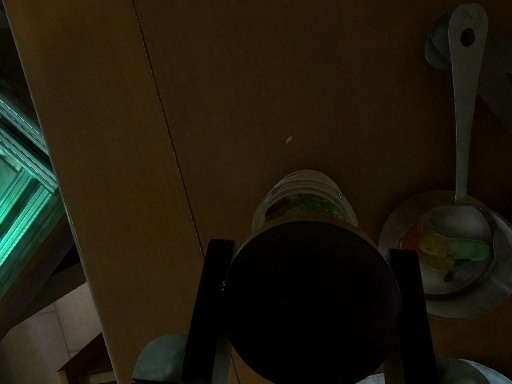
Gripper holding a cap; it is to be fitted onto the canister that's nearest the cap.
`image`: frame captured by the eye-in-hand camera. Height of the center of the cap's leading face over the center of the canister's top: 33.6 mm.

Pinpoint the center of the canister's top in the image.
x=303, y=240

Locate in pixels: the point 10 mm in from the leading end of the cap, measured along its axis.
x=308, y=306

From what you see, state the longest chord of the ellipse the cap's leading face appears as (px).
164

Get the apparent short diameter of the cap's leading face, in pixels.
153

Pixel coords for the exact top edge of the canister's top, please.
x=304, y=186

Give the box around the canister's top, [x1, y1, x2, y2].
[251, 188, 357, 291]

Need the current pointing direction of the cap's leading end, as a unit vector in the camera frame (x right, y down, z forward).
[0.14, -0.13, 0.98]

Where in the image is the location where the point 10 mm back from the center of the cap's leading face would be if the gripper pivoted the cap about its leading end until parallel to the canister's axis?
x=308, y=306

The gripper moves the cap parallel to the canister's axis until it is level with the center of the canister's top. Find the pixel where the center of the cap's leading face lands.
x=309, y=256

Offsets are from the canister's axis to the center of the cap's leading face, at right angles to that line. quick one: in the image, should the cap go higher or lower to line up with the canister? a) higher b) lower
a

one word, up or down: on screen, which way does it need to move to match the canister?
up
